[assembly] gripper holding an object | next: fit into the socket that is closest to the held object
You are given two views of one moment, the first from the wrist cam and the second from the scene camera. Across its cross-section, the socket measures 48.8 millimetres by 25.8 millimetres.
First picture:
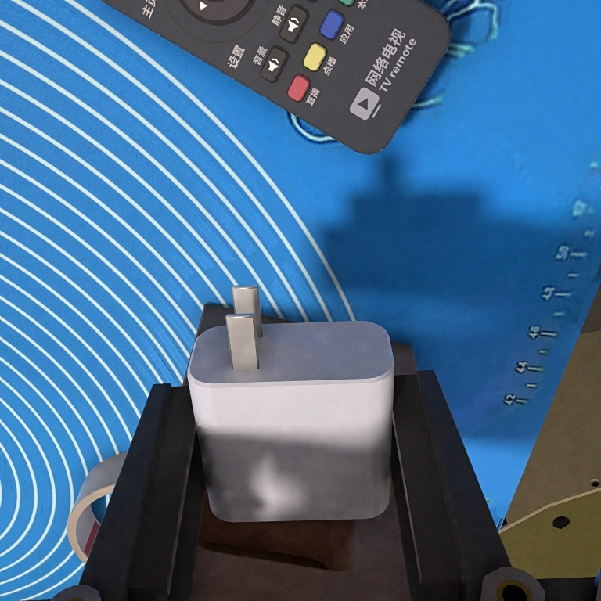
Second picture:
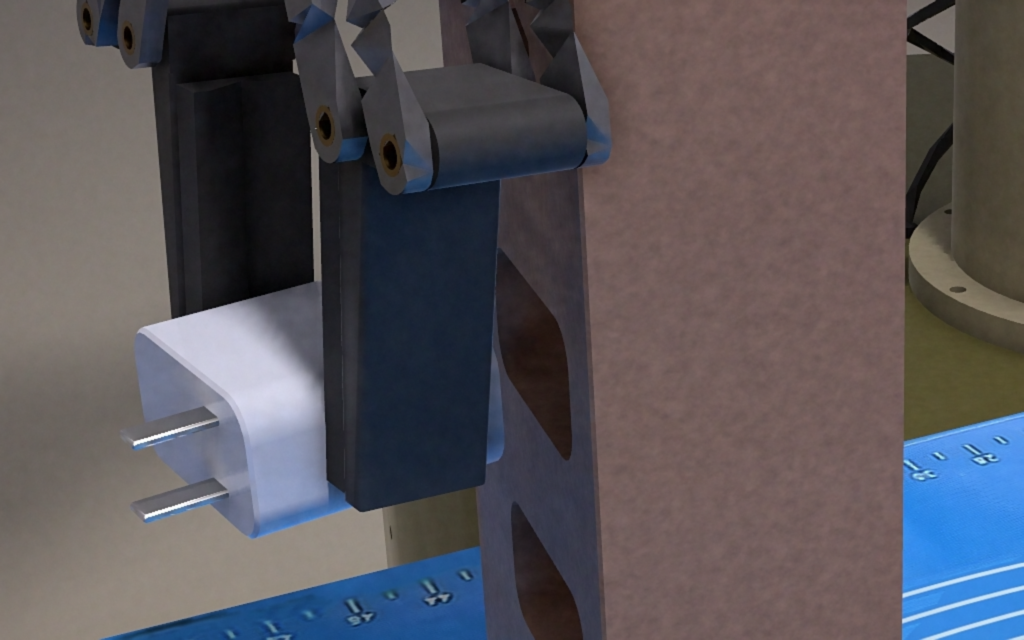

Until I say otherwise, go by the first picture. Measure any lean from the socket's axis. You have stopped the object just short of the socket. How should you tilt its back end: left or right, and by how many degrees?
Right, 15.3°
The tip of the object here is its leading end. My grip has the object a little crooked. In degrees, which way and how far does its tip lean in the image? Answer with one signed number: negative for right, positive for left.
-15.3°
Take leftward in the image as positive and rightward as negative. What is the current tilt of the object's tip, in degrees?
-15.3°
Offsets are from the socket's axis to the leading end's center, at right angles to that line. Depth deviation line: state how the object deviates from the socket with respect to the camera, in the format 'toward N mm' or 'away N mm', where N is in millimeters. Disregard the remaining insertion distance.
away 0.7 mm
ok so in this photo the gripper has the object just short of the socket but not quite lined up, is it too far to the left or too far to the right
too far to the right
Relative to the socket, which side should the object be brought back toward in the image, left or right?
Left
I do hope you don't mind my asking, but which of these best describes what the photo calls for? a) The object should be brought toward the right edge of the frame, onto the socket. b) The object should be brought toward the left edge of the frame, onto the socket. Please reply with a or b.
b
